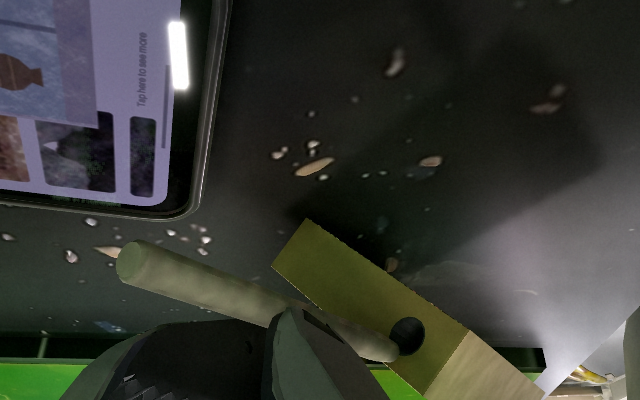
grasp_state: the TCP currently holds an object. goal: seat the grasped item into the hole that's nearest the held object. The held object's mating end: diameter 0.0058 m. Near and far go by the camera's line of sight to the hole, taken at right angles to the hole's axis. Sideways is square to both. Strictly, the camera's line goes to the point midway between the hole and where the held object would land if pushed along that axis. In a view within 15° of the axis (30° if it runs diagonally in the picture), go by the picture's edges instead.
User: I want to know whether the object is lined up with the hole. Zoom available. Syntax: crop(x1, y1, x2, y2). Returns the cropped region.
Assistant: crop(320, 260, 460, 400)
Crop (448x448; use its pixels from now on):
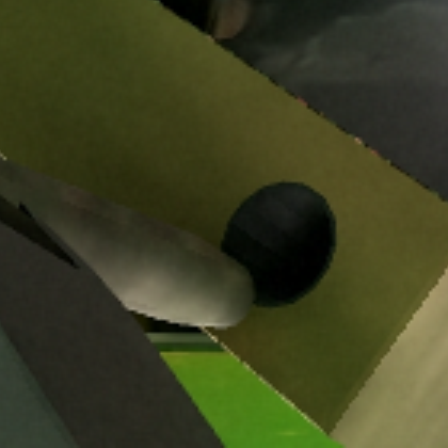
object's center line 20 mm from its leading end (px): (78, 242)

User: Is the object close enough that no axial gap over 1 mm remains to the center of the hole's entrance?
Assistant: yes
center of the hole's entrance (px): (277, 243)

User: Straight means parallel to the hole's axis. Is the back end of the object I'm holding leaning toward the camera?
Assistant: Yes.

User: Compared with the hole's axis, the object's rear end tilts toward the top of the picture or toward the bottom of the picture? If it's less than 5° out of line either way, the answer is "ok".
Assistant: down

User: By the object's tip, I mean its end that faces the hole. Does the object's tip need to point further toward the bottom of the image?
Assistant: Yes
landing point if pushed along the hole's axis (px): (245, 302)

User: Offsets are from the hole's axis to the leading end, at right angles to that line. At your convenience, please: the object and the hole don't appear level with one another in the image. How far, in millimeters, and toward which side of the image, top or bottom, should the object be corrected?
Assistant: Toward the top, 4 mm

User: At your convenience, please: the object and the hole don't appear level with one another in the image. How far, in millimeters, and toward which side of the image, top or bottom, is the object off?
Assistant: Toward the bottom, 4 mm
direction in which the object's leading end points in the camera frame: [0.57, 0.35, 0.75]
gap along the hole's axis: 1 mm
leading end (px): (239, 298)
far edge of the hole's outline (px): (235, 216)
